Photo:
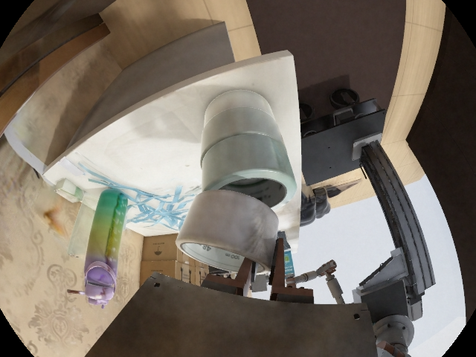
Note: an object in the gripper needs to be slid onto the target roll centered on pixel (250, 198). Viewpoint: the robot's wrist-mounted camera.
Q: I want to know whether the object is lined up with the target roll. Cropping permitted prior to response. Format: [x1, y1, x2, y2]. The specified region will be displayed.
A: [150, 110, 350, 310]
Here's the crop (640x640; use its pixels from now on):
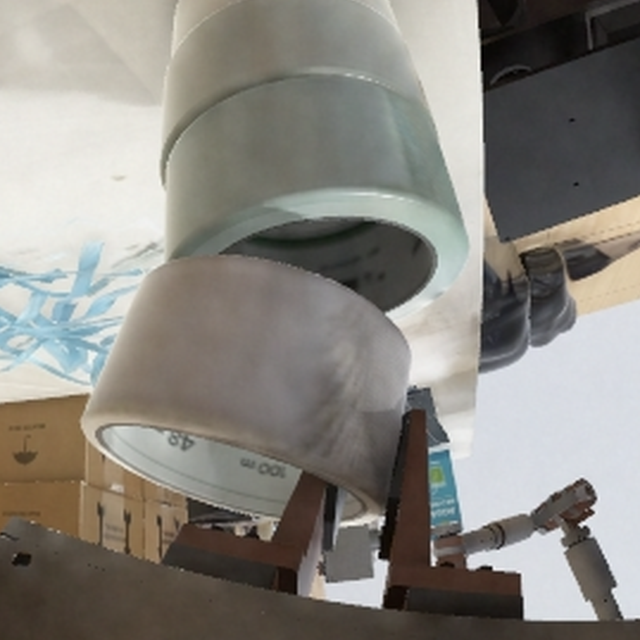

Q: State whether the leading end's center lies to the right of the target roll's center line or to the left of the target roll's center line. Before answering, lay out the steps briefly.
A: Leading end at [270, 339], target roll at [319, 284]
Gap along the axis ≈ 19.8 mm
Pushed straight on, it lands at [265, 285]
Its miss has a component of 53.5 px to the left
Scale that way ≈ 2.98 px/mm
Offset = 53.5 / 2.98 = 18.0 mm
Answer: left

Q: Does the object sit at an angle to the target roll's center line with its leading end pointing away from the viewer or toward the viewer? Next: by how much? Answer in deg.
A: away, 7 degrees

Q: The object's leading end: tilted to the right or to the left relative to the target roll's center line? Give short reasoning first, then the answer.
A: Leading end at [270, 339]
30 mm back along its center line: [245, 425]
If it were straight, that would be at [279, 430]
The difference has a component of 32.3 px to the left
At about 3.36 px/mm, that's 32.3 / 3.36 = 9.6 mm
Its tail end leans asin(9.6 / 30) = 19° that way, so its leading end points to the right
Answer: right
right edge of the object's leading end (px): [411, 363]
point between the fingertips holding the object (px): [375, 440]
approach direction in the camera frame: [-0.09, -0.83, 0.56]
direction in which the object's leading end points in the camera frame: [0.24, -0.75, 0.62]
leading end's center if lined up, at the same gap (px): [326, 337]
